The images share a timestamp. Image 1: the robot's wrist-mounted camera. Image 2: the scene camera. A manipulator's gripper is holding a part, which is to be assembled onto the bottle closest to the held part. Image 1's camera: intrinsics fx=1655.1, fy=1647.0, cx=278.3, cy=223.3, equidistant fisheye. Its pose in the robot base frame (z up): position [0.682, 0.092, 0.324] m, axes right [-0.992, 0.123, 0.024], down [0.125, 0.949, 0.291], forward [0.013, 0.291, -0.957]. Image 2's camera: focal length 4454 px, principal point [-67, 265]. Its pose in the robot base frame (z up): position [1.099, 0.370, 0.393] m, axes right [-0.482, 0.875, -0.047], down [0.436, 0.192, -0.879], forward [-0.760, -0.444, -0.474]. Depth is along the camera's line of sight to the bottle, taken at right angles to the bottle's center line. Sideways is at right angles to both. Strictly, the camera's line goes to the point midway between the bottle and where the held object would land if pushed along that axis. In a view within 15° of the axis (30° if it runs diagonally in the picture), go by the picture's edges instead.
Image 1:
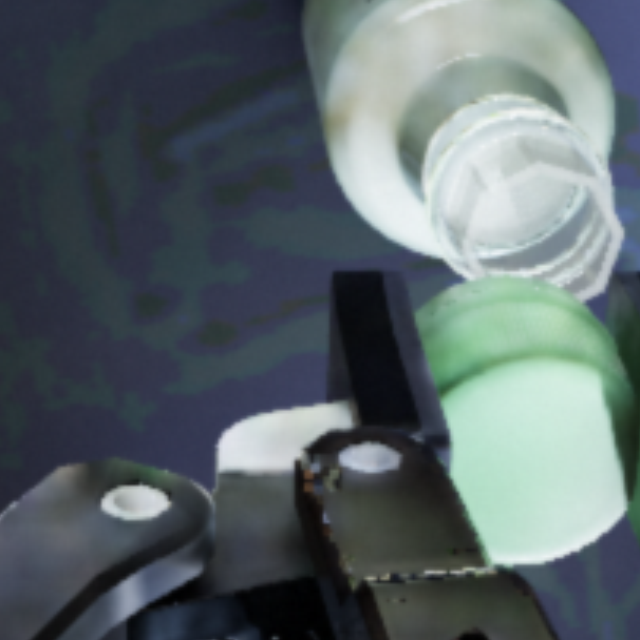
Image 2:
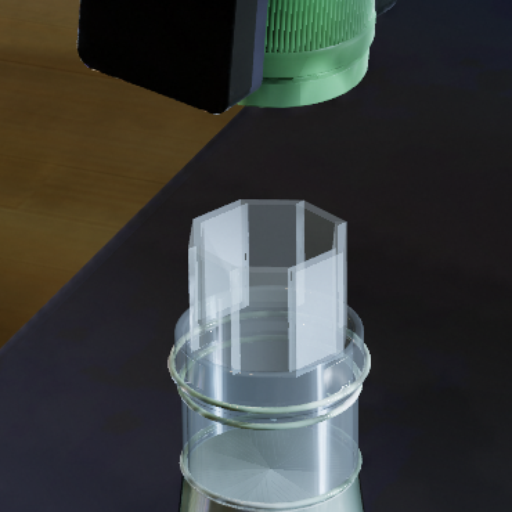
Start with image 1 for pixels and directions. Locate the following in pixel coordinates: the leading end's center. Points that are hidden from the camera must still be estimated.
[498, 379]

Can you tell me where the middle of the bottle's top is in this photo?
[543, 241]

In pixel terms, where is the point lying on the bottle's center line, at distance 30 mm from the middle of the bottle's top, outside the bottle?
[592, 325]

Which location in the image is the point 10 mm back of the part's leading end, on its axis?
[513, 423]

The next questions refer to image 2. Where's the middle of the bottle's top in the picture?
[267, 235]

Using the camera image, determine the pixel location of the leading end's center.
[263, 59]

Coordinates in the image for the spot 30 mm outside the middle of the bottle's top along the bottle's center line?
[264, 18]

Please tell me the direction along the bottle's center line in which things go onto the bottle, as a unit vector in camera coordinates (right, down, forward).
[0.05, 0.88, 0.47]

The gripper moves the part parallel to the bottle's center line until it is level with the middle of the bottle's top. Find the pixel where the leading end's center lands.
[266, 279]

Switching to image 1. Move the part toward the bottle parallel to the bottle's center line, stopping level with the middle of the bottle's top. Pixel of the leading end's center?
[462, 288]

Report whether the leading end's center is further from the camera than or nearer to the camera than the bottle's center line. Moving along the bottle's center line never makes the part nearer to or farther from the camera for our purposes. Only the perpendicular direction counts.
Further

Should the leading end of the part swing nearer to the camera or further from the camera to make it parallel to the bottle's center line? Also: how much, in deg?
4° further
